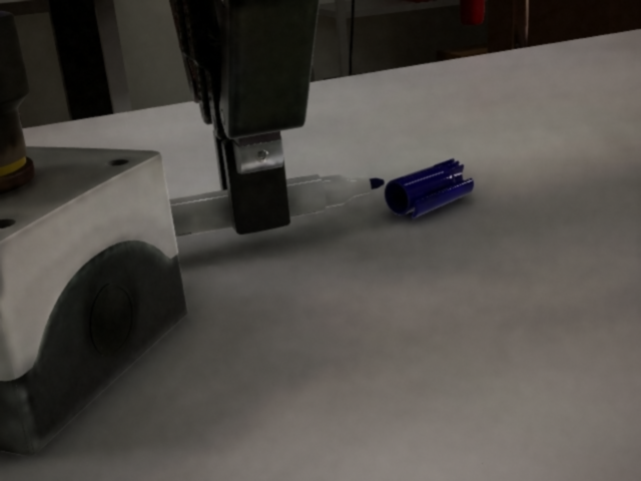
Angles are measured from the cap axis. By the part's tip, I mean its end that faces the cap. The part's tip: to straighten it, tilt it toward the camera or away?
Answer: Away, by 19°.
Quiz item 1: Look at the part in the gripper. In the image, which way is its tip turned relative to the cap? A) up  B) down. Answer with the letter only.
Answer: B
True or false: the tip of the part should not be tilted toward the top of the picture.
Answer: False
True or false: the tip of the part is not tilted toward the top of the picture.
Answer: True
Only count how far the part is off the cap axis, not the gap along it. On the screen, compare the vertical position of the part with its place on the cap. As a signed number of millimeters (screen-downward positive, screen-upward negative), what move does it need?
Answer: +8.1 mm
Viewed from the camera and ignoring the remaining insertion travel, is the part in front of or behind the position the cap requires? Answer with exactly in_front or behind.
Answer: in_front
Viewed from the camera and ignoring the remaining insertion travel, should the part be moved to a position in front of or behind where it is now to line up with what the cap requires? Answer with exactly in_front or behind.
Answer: behind
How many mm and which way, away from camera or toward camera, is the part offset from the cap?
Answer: 3.1 mm toward the camera.
